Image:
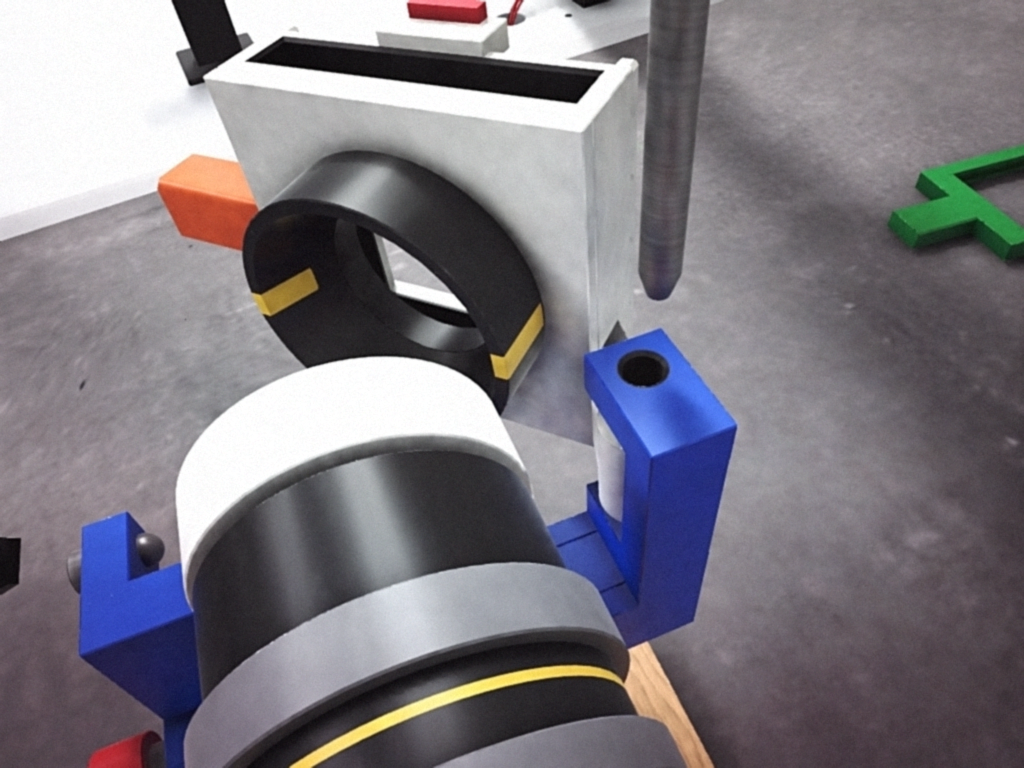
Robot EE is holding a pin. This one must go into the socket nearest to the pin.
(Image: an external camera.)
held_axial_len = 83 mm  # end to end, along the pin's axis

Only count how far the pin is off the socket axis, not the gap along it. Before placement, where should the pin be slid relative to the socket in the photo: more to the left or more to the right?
It should be slid more to the left.

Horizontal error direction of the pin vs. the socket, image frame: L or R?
R

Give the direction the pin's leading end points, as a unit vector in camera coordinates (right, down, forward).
[0.09, 0.66, 0.75]

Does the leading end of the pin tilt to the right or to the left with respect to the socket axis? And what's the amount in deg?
0 degrees

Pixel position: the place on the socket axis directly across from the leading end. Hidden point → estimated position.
(647, 308)

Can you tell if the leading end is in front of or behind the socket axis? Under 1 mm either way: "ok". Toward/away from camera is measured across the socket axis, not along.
Behind

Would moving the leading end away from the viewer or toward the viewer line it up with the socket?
Toward

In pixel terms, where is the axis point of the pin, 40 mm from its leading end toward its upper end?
(676, 53)

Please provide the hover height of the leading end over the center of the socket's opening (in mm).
14.6 mm

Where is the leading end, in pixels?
(658, 293)

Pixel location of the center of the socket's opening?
(643, 368)

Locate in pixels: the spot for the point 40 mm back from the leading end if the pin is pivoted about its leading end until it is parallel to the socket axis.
(678, 53)

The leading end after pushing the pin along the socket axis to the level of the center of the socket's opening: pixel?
(653, 353)

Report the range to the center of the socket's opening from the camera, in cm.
13.3 cm
